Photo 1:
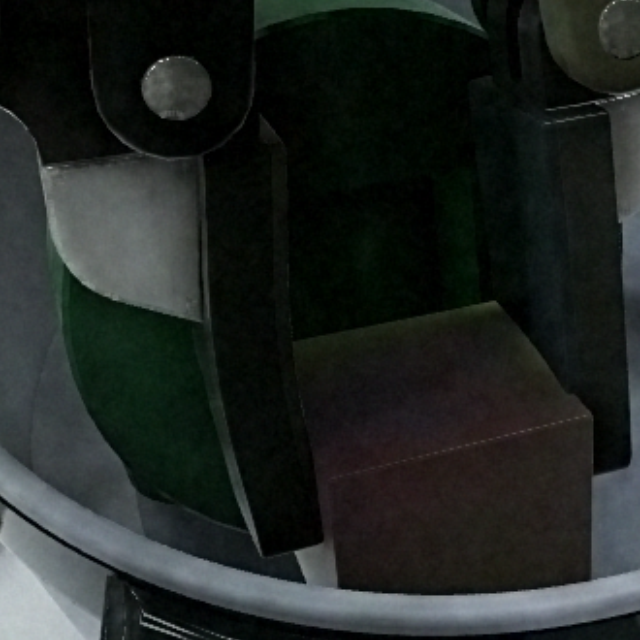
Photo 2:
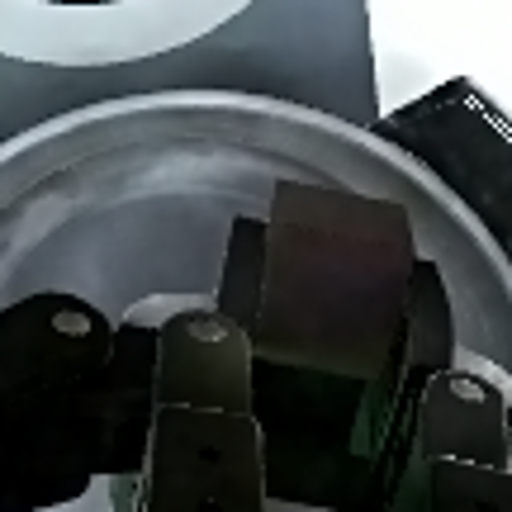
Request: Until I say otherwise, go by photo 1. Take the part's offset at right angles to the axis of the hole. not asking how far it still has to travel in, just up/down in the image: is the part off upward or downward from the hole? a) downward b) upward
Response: a
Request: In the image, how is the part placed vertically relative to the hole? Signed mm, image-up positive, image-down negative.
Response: -11.7 mm
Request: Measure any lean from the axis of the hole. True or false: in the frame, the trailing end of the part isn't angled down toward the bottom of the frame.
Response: False
